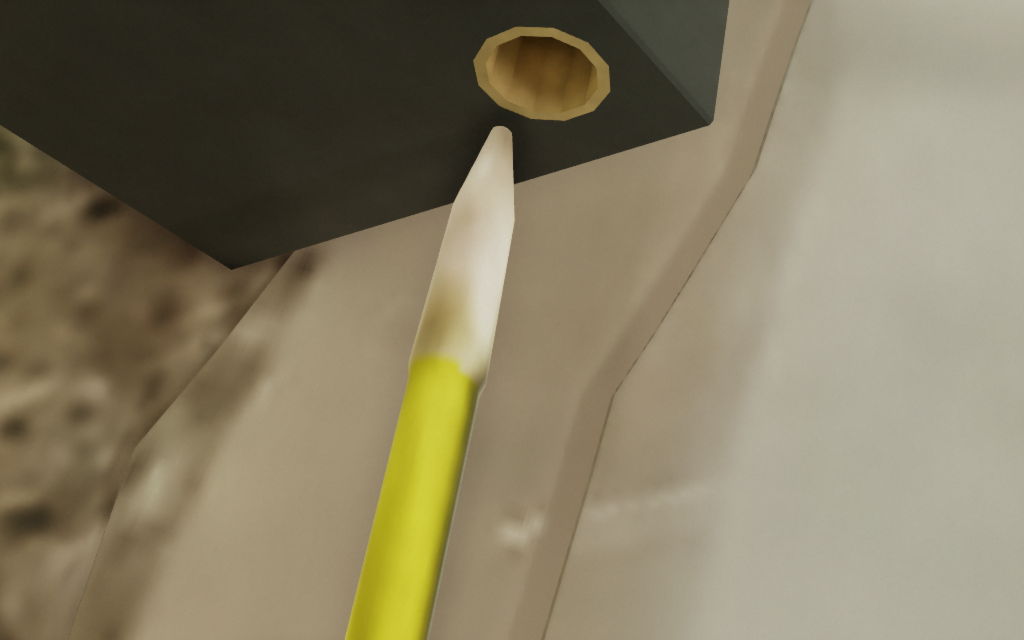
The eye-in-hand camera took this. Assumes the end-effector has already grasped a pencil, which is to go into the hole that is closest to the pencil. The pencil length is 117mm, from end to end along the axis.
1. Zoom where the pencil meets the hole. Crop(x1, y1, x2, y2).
crop(320, 0, 890, 570)
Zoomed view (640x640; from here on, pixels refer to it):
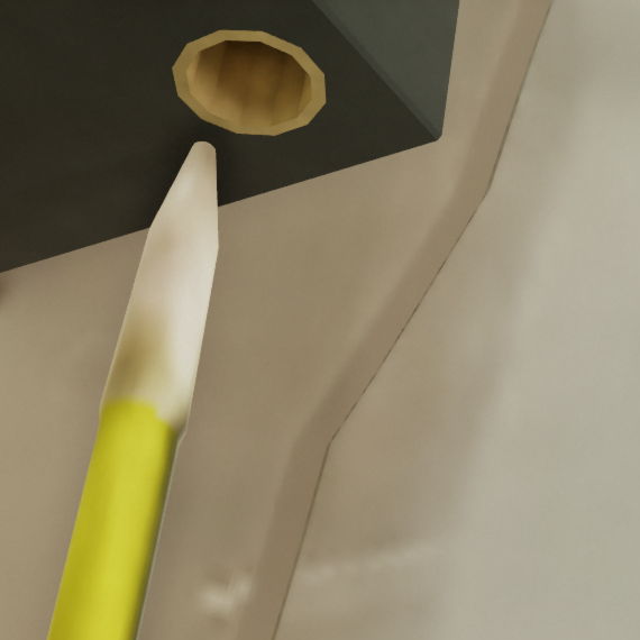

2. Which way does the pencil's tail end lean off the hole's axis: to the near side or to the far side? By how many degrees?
0 degrees

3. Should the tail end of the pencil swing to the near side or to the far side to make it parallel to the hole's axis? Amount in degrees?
0 degrees

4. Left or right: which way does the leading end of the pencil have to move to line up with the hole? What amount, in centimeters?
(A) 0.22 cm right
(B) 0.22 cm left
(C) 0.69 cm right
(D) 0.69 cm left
A

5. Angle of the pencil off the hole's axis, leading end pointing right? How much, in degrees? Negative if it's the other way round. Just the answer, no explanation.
0

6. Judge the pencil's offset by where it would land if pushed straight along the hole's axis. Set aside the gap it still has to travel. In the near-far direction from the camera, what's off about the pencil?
It's too far from the camera.

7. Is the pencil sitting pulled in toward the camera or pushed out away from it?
Pushed out away from the camera, 7.8 mm.
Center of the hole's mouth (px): (249, 85)
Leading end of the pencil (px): (204, 148)
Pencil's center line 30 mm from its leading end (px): (122, 505)
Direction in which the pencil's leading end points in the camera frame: [0.18, -0.88, 0.44]
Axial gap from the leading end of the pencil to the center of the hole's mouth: 0.08 cm
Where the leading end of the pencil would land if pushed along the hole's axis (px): (206, 140)
